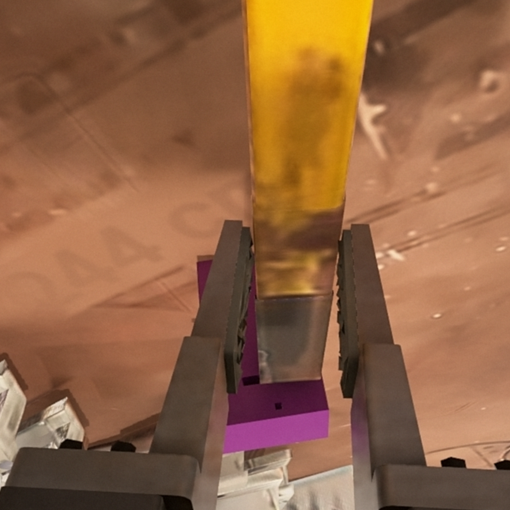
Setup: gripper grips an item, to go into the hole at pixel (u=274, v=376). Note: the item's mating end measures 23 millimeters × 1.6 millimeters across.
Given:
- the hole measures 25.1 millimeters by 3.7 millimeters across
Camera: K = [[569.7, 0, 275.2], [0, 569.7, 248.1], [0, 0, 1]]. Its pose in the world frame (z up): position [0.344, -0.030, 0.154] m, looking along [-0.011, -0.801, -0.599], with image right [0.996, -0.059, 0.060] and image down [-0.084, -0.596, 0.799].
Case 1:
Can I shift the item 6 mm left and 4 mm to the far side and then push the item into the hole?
No. Tilt the item's rear end 3 degrees left, pivoting on its leading end. Turn it 4 degrees counterclockwise, as seen from its rear end. Then make that move, and guide it straight in.
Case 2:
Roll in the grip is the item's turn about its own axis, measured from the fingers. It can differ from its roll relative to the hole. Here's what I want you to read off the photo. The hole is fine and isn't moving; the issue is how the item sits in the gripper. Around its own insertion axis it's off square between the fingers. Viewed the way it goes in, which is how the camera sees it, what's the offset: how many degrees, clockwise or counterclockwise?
7 degrees counterclockwise
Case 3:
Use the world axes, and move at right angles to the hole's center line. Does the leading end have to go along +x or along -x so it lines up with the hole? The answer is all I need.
-x
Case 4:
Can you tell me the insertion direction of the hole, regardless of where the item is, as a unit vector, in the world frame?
[0.00, -1.00, 0.00]
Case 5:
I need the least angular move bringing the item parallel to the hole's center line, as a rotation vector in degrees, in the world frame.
[-1, 0, 3]
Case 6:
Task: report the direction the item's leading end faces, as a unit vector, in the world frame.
[-0.06, -1.00, -0.02]
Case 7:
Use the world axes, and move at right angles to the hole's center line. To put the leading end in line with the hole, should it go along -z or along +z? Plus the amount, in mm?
3 mm -z
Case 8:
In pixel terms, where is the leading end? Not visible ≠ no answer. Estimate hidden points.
(290, 379)
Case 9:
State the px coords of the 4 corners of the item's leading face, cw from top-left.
(260, 380), (319, 375), (319, 379), (260, 384)
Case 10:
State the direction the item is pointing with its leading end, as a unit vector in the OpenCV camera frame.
[0.00, 0.58, 0.81]
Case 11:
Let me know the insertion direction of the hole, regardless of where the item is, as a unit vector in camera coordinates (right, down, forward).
[0.06, 0.60, 0.80]
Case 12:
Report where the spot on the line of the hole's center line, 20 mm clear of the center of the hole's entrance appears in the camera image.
(270, 353)
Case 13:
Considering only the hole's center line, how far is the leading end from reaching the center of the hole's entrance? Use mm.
4 mm
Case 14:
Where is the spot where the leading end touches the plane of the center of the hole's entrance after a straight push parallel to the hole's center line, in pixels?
(290, 384)
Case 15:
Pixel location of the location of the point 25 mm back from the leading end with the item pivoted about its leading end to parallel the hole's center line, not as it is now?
(287, 349)
